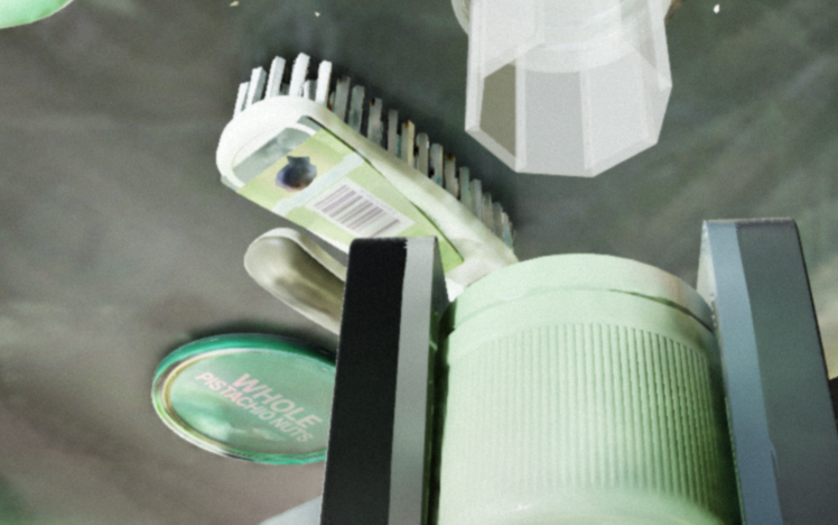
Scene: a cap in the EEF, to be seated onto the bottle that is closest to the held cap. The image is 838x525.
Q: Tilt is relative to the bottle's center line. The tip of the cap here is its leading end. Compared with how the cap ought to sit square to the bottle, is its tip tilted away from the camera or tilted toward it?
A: Away from the camera

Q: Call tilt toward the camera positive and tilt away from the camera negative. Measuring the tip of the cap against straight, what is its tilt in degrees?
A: -4°

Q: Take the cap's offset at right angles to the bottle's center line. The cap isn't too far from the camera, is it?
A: Yes, it is.

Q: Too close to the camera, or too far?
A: Too far.

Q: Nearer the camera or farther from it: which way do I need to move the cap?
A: Nearer the camera.
